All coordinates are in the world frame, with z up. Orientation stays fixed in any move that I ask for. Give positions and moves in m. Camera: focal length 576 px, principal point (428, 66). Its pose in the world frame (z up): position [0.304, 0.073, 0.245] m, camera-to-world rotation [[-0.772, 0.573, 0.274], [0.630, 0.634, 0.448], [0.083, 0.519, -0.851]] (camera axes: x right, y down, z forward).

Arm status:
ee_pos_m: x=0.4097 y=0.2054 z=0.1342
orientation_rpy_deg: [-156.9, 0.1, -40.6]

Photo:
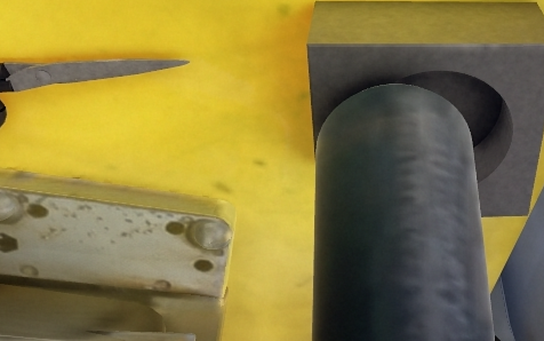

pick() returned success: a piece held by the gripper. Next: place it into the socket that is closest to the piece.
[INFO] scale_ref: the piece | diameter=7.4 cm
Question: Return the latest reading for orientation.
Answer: [-156.9, 0.1, -40.6]
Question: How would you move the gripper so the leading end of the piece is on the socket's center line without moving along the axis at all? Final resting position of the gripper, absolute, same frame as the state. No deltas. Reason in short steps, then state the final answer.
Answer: Now at x=0.4097 y=0.2054 z=0.1342
Move by x=-0.0160 y=0.0121 z=0.0000
x: 0.4097 - 0.0160 = 0.3937
y: 0.2054 + 0.0121 = 0.2175
z: 0.1342 + 0.0000 = 0.1342
=> x=0.3937 y=0.2175 z=0.1342
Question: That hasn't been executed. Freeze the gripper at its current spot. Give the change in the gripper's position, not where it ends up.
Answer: x=0.0000 y=0.0000 z=0.0000
